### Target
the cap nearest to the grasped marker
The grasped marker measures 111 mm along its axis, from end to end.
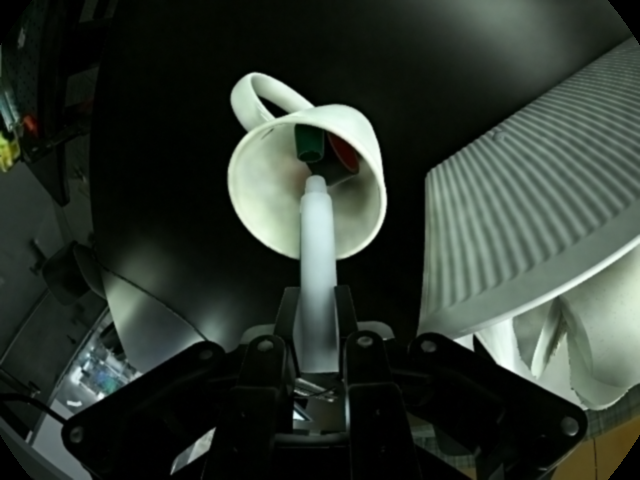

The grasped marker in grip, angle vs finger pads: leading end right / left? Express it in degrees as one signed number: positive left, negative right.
-1
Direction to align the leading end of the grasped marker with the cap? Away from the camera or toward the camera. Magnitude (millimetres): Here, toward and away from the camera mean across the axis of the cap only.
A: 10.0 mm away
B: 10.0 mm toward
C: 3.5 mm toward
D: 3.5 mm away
C
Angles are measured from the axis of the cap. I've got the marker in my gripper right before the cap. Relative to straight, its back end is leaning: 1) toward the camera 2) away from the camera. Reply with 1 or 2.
1
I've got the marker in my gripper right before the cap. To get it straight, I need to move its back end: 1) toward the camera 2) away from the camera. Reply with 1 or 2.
2
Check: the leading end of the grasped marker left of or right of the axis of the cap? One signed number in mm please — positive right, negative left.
2.8
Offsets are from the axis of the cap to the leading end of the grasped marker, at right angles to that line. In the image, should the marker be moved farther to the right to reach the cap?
No
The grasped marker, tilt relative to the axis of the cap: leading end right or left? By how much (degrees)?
right, 1°
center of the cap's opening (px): [310, 156]
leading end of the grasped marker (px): [315, 171]
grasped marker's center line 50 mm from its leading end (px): [317, 246]
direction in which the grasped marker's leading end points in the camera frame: [-0.03, -0.90, 0.44]
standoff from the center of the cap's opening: 8.8 mm
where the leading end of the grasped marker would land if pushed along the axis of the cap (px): [315, 159]
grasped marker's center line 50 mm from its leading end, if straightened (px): [318, 254]
